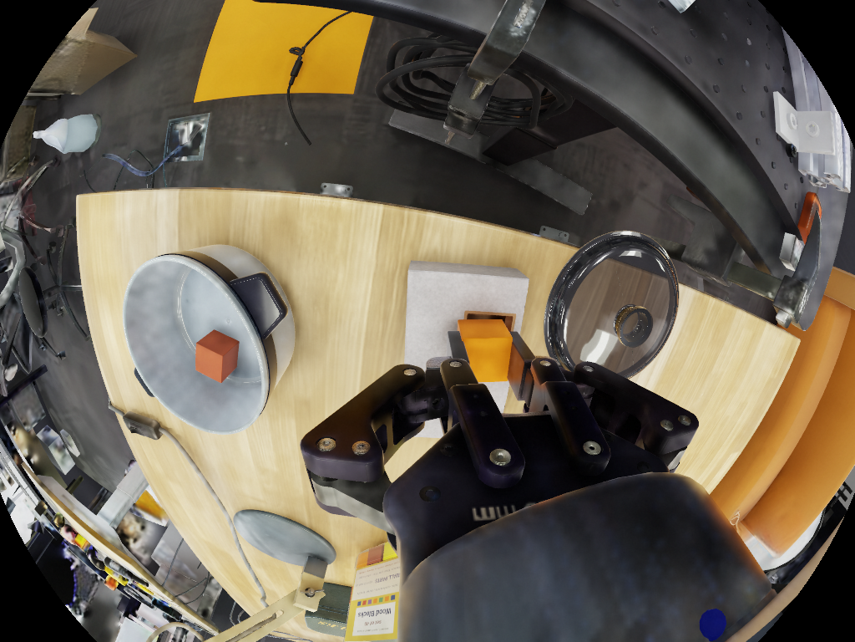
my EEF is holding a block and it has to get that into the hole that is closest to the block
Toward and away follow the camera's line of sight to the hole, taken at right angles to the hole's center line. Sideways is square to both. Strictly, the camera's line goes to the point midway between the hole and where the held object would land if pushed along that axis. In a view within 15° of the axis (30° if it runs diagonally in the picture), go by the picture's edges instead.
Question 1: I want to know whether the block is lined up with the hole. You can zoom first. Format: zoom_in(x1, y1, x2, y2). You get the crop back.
zoom_in(410, 280, 540, 410)
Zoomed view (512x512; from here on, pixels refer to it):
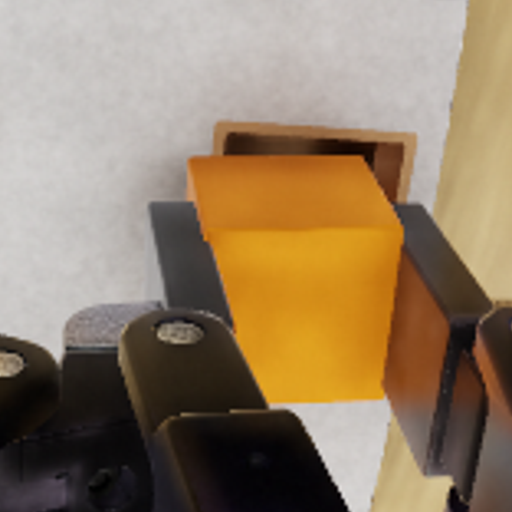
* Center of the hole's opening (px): (304, 224)
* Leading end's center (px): (271, 236)
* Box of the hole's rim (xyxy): [205, 131, 406, 309]
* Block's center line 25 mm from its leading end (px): (298, 317)
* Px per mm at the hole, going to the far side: 6.0
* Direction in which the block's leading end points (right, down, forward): [0.00, -0.37, 0.93]
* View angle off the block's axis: 26.5°
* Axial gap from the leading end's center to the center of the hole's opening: 0.001 m
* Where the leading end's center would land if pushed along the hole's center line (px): (269, 233)
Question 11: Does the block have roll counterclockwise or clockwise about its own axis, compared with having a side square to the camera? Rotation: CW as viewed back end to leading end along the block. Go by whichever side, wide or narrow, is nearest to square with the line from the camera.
Clockwise
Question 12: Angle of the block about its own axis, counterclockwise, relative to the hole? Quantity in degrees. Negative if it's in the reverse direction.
+4.1
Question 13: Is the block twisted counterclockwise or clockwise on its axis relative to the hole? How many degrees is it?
Counterclockwise, 4.1°
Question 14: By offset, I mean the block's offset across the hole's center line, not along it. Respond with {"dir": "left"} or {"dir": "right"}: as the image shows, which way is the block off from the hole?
{"dir": "left"}
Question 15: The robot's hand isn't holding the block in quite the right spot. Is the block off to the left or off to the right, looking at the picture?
It's off to the left.
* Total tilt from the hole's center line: 0.3°
